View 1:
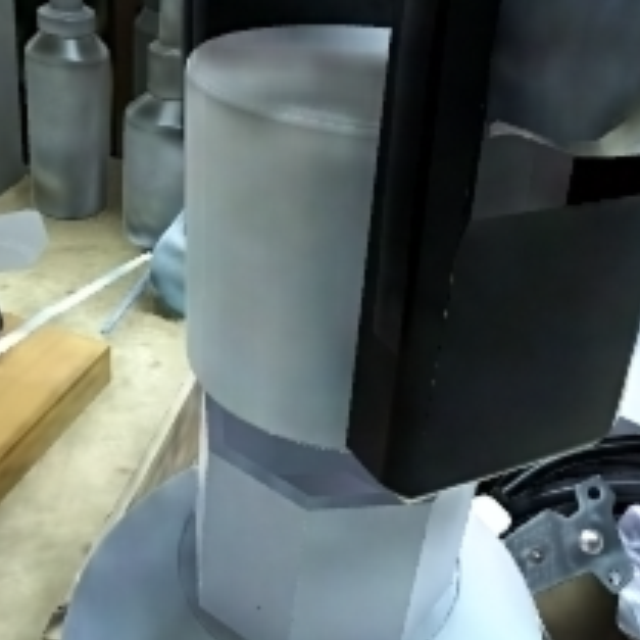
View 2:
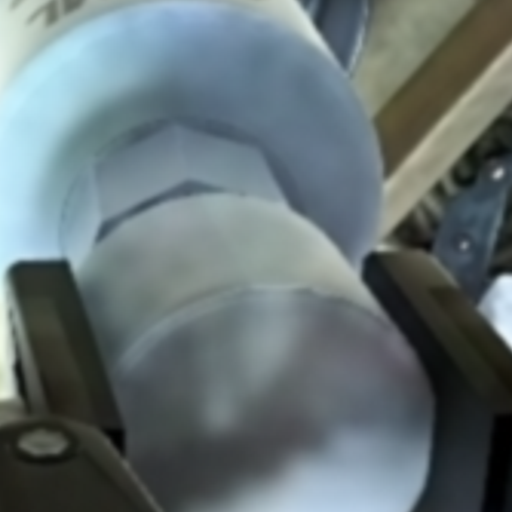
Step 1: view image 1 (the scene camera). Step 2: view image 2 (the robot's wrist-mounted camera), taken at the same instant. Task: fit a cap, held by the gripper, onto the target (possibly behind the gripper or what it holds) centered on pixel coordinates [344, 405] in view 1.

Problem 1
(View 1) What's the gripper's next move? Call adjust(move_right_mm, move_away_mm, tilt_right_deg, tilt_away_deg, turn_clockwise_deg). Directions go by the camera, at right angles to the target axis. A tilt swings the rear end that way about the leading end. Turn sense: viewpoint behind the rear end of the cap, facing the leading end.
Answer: adjust(-1.3, -1.5, 3, -5, 0)
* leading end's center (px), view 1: (369, 344)
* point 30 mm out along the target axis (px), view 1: (392, 98)
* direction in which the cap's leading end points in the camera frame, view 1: [-0.10, 0.91, 0.41]
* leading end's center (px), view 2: (206, 336)
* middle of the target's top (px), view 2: (196, 296)
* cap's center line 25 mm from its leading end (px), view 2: (261, 448)
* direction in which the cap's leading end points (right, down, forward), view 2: [0.00, -0.37, 0.93]
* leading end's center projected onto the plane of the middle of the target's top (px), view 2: (200, 312)
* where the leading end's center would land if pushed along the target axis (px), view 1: (360, 397)
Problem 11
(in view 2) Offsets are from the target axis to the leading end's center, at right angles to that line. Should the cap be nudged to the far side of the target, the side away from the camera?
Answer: No
